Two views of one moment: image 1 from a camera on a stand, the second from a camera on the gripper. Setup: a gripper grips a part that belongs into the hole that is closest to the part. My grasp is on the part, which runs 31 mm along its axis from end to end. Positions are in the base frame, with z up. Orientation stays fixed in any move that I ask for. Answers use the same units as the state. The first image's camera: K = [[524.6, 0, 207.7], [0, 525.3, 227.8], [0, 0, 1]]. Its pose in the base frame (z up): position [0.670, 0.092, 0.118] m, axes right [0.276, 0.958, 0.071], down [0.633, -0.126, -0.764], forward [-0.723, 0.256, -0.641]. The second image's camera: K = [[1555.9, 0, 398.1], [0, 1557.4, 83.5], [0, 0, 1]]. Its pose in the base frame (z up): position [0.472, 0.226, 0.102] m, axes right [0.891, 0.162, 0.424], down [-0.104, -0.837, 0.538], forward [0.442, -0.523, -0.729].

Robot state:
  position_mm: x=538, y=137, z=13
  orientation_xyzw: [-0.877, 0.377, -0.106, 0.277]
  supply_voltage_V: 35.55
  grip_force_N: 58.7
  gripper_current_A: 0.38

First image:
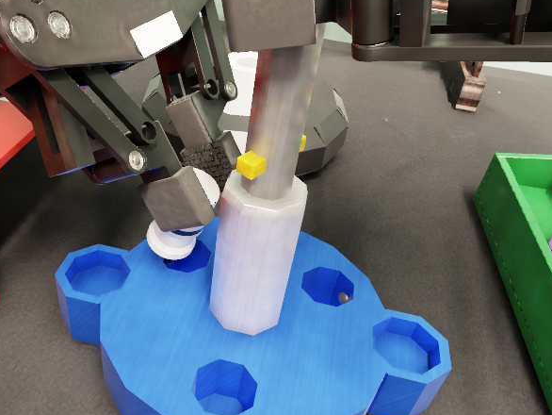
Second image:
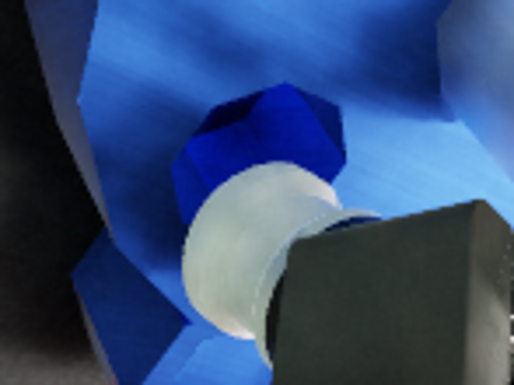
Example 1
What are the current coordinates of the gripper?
x=538, y=137, z=13
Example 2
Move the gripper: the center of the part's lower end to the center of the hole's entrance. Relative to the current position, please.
x=3, y=6, z=-5
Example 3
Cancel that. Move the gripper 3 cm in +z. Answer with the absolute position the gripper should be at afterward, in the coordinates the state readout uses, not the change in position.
x=538, y=137, z=43
